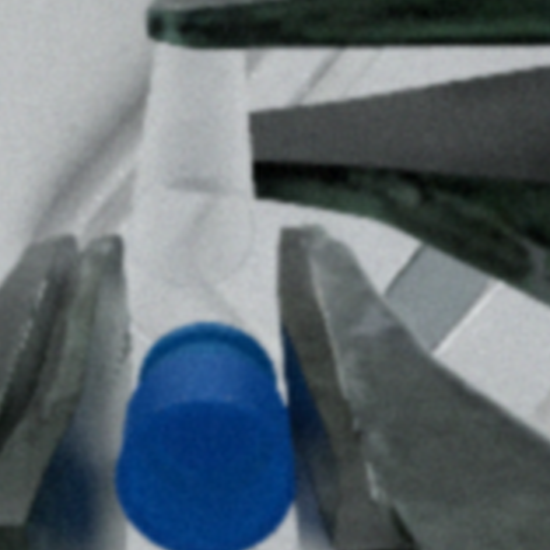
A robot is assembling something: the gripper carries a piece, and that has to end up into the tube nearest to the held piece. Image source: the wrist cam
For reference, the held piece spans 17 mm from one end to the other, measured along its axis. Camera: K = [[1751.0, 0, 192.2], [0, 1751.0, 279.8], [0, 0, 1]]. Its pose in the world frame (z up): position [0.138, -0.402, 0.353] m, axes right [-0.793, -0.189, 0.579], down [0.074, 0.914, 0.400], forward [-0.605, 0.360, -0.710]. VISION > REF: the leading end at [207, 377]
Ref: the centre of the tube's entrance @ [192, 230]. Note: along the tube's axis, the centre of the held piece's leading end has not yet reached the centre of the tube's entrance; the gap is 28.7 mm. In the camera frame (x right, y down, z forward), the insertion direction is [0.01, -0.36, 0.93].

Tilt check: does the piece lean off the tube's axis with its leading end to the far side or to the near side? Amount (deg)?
near side, 2°

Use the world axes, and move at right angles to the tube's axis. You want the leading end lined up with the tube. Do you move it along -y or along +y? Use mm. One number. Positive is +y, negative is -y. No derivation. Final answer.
-1.7

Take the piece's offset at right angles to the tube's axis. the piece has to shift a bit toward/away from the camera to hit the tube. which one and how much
toward, 2.0 mm

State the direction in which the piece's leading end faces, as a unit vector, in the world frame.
[-0.60, -0.03, -0.80]

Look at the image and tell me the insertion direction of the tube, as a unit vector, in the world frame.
[-0.60, 0.00, -0.80]

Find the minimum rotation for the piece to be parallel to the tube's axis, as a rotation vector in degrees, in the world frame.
[1, 0, -1]

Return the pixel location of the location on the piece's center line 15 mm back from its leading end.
[206, 469]

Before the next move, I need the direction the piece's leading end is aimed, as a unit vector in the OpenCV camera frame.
[0.01, -0.39, 0.92]

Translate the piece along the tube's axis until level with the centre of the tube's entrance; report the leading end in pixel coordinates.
[209, 251]
